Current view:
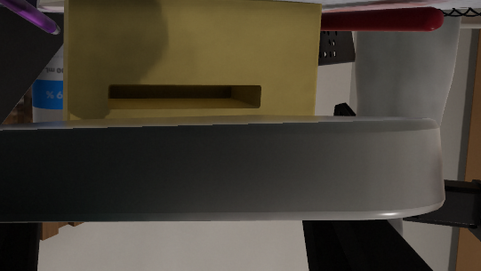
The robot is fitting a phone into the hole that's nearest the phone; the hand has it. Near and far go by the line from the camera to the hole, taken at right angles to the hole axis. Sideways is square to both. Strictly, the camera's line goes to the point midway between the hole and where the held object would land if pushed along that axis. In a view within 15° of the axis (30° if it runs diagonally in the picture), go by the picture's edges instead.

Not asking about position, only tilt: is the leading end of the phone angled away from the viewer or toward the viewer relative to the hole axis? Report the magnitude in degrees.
Away, 20 degrees
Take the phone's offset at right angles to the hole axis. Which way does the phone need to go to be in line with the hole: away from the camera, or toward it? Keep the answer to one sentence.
It needs to go away from the camera.
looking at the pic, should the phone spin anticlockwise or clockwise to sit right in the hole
clockwise
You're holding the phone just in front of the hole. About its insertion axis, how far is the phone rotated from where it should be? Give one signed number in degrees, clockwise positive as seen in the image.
-3°
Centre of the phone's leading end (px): [169, 129]
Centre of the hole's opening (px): [187, 96]
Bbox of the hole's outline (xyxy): [107, 84, 261, 109]
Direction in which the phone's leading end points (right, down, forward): [0.09, 0.08, 0.99]
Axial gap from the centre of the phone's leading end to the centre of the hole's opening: 11.4 mm
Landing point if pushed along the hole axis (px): [163, 124]
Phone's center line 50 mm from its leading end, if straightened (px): [210, 159]
